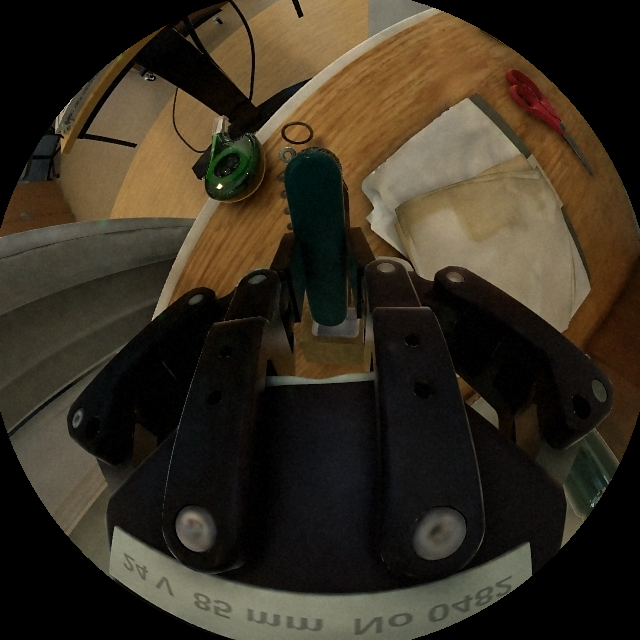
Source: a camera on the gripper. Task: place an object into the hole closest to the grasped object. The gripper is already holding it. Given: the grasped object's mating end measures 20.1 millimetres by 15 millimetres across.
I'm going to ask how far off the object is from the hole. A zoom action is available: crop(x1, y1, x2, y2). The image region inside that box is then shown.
crop(230, 200, 390, 360)
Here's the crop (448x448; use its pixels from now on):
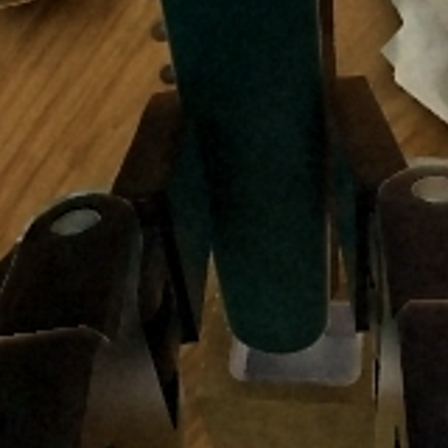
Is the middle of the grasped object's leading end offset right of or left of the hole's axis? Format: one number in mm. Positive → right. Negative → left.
-3.0
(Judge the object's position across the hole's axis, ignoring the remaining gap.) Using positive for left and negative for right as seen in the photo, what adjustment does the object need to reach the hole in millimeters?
-3.0 mm
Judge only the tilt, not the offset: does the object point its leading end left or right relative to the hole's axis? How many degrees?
1° right
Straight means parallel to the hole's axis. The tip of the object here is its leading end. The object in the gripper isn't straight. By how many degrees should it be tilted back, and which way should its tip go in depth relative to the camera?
2°, tip away from the camera
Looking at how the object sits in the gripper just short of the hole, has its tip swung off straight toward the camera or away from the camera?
Its tip has swung 2° toward the camera.
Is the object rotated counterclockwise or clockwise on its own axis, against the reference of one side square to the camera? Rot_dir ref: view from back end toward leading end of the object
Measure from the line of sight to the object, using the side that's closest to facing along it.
Clockwise
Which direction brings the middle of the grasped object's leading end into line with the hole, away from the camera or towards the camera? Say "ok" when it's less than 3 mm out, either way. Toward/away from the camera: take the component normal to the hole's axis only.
ok
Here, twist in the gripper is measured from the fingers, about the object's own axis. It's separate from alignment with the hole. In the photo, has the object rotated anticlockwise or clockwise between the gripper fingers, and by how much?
It has rotated 6° clockwise between the fingers.
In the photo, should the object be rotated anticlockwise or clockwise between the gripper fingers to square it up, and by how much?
It should be rotated 6° anticlockwise between the fingers.
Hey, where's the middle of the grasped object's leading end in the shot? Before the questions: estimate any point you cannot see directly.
[282, 330]
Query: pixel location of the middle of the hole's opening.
[297, 339]
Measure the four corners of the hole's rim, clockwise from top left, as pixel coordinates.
[244, 301], [357, 305], [355, 382], [232, 376]
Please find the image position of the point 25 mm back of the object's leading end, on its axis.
[271, 242]
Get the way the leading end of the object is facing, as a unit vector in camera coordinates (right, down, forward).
[0.11, 0.62, 0.77]
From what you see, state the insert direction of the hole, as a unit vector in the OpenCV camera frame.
[0.10, 0.59, 0.80]
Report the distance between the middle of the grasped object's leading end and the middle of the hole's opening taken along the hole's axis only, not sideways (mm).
4.1
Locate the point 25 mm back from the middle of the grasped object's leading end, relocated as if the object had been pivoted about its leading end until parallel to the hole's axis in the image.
[273, 246]
